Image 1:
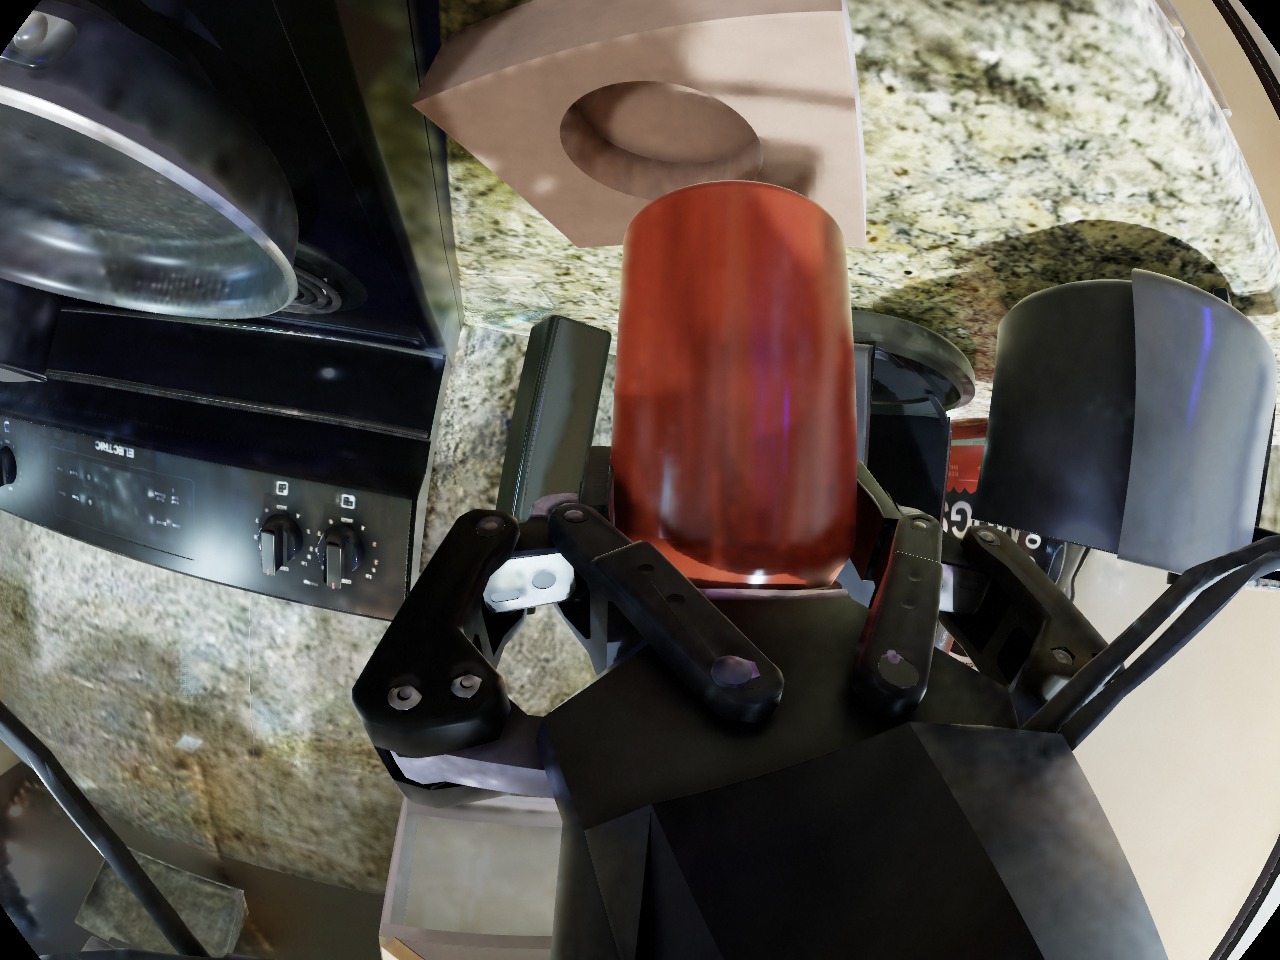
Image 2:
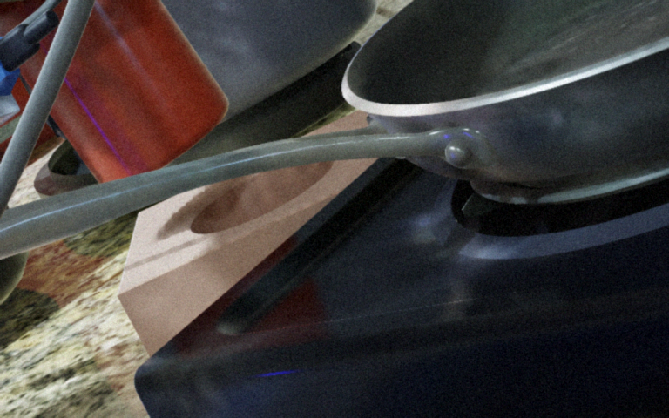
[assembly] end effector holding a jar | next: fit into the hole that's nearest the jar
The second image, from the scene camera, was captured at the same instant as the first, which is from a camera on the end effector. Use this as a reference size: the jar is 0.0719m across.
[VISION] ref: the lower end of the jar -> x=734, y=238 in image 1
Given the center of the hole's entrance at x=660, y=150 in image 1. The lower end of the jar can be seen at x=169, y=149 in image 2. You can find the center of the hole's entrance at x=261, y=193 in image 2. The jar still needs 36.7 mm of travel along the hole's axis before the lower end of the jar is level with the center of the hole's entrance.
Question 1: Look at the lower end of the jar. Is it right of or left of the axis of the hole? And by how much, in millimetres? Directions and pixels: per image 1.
30.2 mm right
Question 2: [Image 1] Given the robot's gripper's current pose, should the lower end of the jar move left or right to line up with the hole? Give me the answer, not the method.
Left
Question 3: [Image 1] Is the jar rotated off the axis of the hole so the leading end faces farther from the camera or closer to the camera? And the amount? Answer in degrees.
3 degrees farther
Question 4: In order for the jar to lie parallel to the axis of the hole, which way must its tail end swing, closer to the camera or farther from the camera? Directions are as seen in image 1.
Farther
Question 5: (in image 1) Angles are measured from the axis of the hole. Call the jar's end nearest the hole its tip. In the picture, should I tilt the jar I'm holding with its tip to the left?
No
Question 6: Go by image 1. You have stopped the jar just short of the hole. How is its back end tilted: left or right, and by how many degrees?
Right, 7°
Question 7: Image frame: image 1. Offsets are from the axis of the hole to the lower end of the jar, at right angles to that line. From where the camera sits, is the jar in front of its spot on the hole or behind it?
in front
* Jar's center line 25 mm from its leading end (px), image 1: x=735, y=306
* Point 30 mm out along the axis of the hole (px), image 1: x=646, y=215
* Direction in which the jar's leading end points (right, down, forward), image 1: [0.04, -1.00, 0.08]
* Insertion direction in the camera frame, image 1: [0.17, -0.98, 0.03]
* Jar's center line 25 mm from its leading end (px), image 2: x=138, y=105
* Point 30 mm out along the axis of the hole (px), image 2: x=233, y=137
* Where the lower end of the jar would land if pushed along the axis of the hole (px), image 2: x=204, y=216
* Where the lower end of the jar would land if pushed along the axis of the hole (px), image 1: x=744, y=154
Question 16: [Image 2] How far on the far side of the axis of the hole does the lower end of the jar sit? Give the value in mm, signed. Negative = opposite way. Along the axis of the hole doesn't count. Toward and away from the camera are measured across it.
10.5
